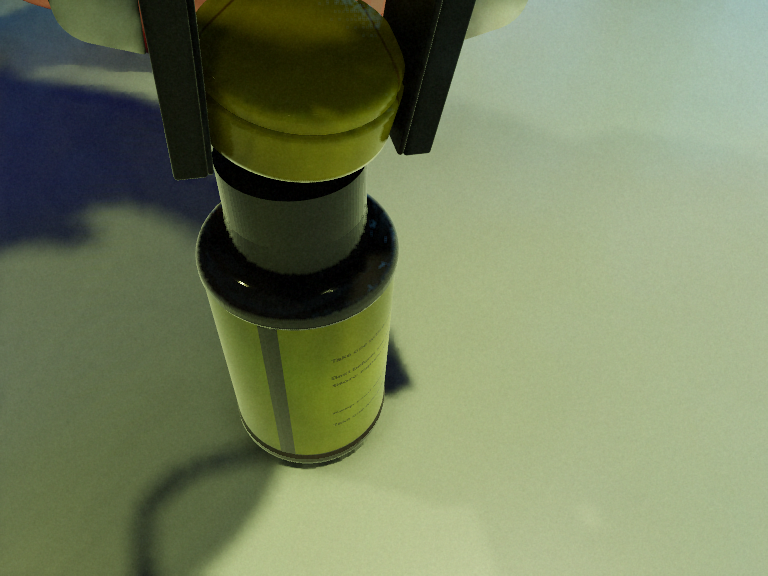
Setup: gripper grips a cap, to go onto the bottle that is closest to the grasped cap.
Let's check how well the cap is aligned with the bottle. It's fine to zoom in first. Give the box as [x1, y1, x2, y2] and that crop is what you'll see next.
[130, 0, 450, 320]
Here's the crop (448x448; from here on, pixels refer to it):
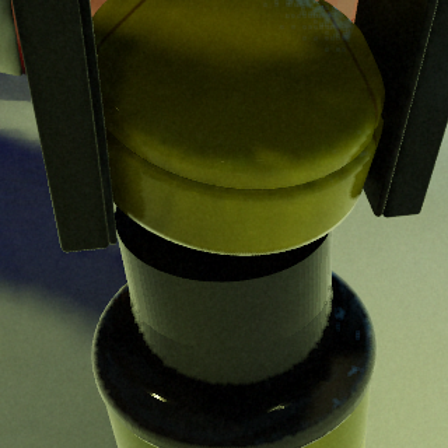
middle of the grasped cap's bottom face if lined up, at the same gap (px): (220, 162)
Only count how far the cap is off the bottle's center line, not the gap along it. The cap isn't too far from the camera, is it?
Yes, it is.
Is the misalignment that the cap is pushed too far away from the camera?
Yes
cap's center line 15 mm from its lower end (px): (238, 62)
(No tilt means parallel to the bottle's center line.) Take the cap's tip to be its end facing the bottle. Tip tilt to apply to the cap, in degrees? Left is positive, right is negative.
-7°
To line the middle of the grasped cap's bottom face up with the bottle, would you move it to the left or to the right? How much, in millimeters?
left, 1.8 mm
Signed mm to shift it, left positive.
1.8 mm
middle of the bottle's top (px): (225, 209)
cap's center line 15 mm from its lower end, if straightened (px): (223, 49)
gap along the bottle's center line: 8.3 mm
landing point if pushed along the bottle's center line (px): (236, 196)
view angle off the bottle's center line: 54°
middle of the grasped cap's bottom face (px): (231, 149)
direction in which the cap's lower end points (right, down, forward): [-0.19, 0.50, 0.85]
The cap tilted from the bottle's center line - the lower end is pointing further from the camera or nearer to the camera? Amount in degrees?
further, 11°
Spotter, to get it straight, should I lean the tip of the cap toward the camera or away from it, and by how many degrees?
Toward the camera, 11°
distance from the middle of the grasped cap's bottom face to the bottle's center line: 3.6 mm
